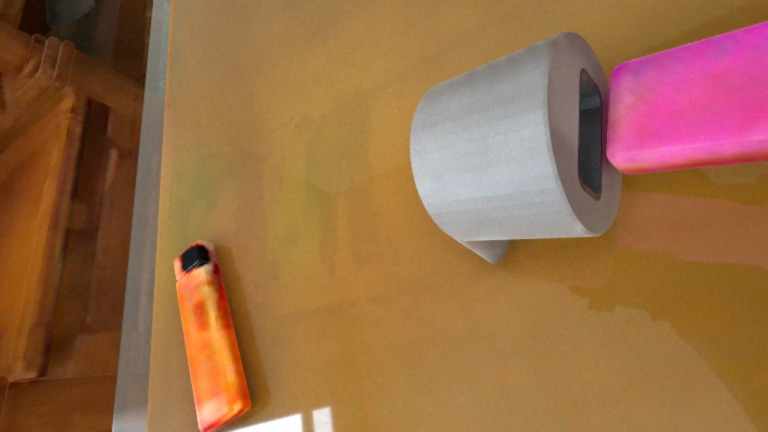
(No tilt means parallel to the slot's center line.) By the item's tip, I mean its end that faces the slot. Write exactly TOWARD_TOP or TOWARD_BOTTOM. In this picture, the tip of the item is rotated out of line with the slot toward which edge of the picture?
TOWARD_TOP

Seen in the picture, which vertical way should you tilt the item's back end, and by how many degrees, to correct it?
Up, 2°

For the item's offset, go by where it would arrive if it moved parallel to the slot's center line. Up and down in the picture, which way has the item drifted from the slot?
Up

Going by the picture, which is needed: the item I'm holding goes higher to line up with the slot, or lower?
lower

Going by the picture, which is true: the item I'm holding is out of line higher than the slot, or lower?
higher

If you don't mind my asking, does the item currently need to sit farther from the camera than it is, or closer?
closer

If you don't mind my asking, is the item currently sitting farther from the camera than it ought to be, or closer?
farther

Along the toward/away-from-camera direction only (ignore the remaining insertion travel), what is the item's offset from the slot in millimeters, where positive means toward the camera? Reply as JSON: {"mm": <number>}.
{"mm": -9.0}
